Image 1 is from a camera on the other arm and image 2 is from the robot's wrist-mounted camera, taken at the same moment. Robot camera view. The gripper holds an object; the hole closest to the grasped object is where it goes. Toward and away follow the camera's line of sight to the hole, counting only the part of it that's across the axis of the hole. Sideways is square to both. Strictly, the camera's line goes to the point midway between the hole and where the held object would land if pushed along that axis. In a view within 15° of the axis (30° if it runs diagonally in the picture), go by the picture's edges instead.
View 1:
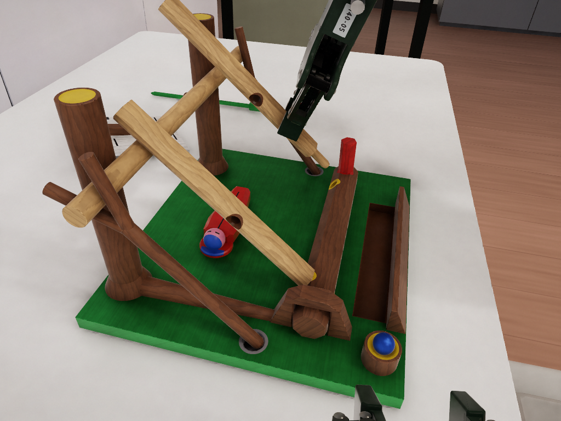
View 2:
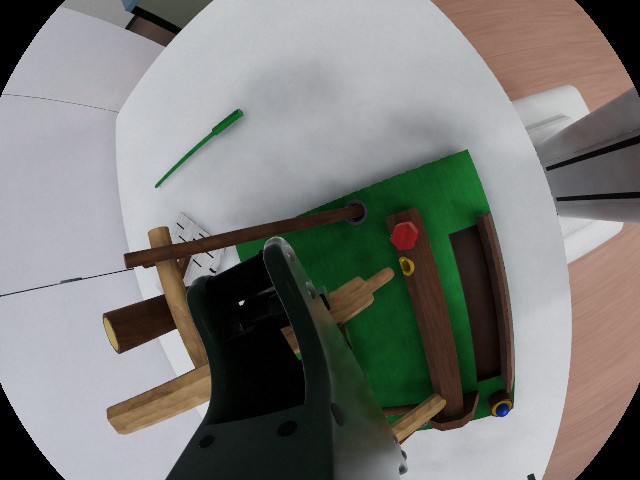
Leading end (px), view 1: (327, 166)
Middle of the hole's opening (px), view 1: (333, 184)
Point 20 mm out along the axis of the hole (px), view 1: (319, 169)
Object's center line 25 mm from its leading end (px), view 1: (309, 148)
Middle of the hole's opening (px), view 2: (405, 266)
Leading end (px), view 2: (390, 271)
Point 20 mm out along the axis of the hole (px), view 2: (383, 277)
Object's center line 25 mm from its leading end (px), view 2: (360, 292)
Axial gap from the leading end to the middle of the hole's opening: 17.5 mm
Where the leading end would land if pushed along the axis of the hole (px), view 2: (410, 261)
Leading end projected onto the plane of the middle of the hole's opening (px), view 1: (339, 178)
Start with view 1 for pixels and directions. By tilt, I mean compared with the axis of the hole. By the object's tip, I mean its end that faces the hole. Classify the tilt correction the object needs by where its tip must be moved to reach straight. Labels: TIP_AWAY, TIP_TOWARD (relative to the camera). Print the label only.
TIP_TOWARD
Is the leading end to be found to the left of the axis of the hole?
No
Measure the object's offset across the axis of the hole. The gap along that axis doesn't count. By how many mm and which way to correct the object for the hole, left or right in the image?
7.5 mm left
